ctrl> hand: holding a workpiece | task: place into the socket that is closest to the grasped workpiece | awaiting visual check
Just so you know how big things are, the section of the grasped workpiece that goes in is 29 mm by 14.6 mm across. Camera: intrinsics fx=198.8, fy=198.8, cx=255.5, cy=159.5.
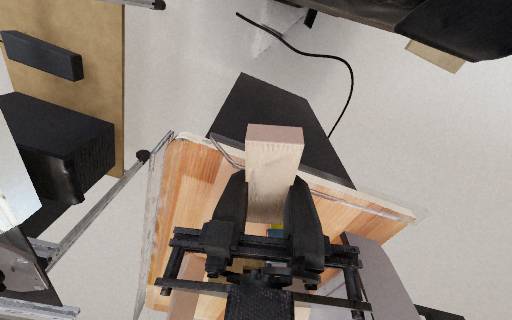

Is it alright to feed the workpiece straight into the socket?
No. Shift the workpiece 3.2 mm left and 21.7 mm toward the camera. Then guide it straight in.
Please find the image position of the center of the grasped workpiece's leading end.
[264, 215]
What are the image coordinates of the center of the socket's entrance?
[256, 274]
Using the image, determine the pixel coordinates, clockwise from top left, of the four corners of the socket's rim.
[243, 265], [270, 267], [270, 284], [241, 282]
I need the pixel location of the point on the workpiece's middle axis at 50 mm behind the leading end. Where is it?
[268, 180]
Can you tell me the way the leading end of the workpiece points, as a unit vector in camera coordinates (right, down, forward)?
[-0.02, 0.68, 0.73]
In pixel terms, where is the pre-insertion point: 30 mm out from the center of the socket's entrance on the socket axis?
[257, 266]
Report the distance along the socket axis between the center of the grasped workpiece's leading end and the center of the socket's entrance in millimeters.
Unclear from nearly end-on: probably 84 to 110 mm. A look from the side would settle it.
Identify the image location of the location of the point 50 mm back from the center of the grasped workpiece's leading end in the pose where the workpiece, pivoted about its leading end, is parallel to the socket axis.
[267, 178]
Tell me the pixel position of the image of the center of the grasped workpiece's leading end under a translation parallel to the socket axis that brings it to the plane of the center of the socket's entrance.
[260, 254]
